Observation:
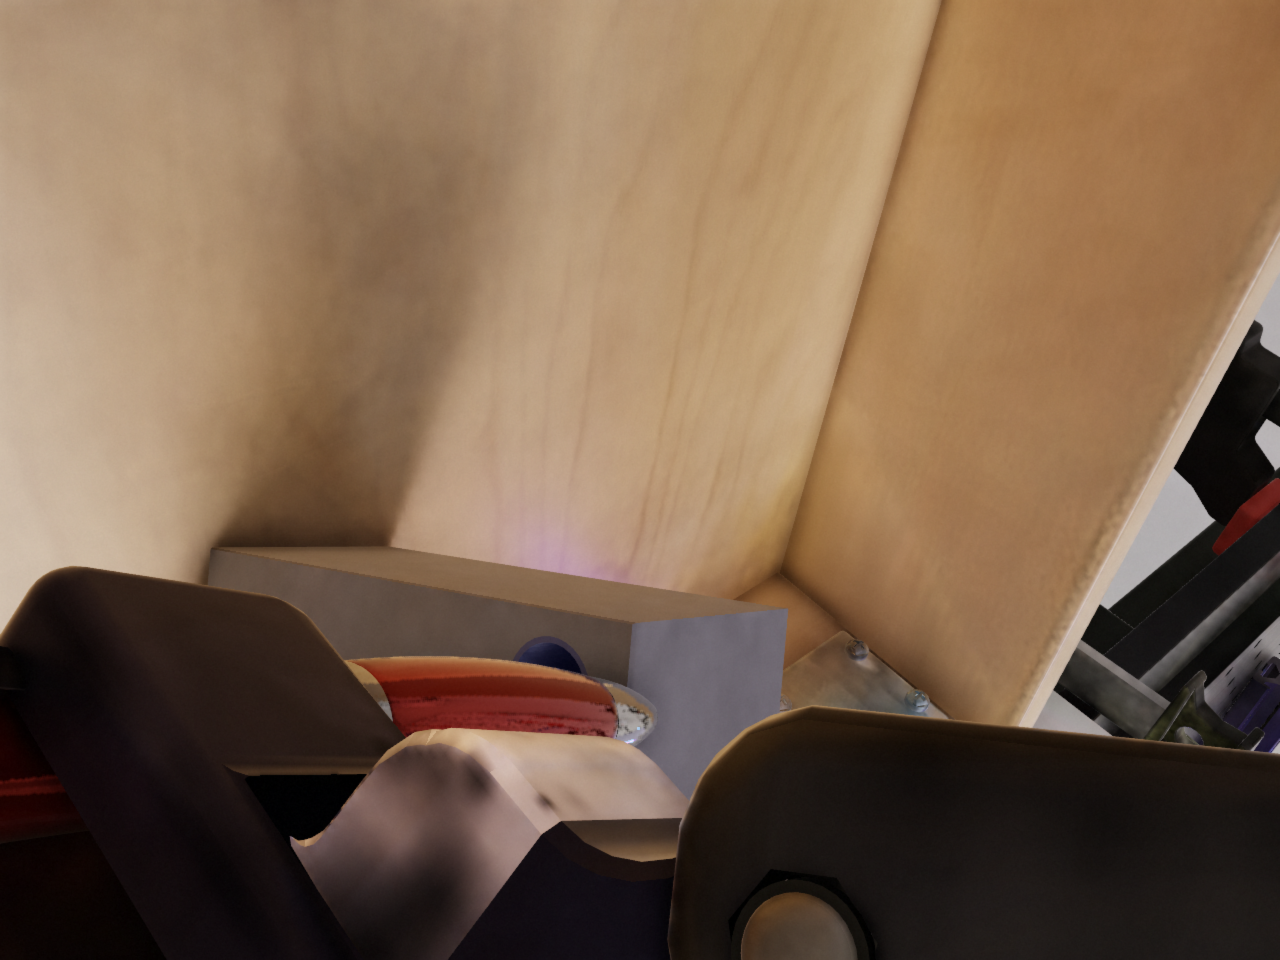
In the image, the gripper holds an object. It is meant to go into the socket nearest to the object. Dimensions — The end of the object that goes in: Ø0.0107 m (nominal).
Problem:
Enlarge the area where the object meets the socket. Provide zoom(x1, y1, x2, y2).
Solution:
zoom(420, 370, 940, 890)
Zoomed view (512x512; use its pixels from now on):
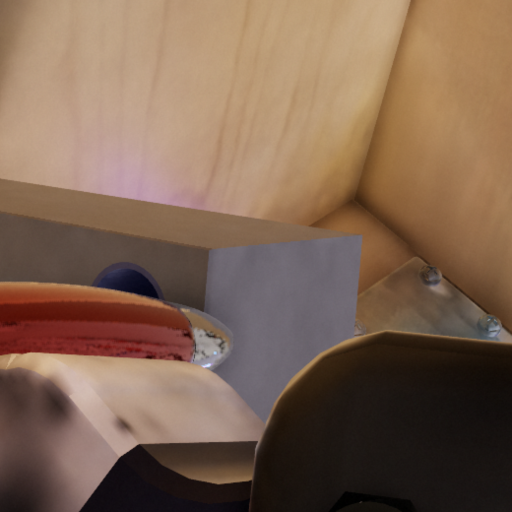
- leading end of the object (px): (222, 341)
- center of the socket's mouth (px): (125, 314)
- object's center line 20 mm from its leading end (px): (132, 347)
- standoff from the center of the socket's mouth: 2.0 mm
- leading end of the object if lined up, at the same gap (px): (116, 316)
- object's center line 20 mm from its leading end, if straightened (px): (115, 363)
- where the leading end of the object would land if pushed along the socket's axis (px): (231, 339)
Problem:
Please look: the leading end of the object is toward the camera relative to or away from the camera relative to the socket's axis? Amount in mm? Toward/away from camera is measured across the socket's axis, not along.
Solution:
toward, 16.2 mm
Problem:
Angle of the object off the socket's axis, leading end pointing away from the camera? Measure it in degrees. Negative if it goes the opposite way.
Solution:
7
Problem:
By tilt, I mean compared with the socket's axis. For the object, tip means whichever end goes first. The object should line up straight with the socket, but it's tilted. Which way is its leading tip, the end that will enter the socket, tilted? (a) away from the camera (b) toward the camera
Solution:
a
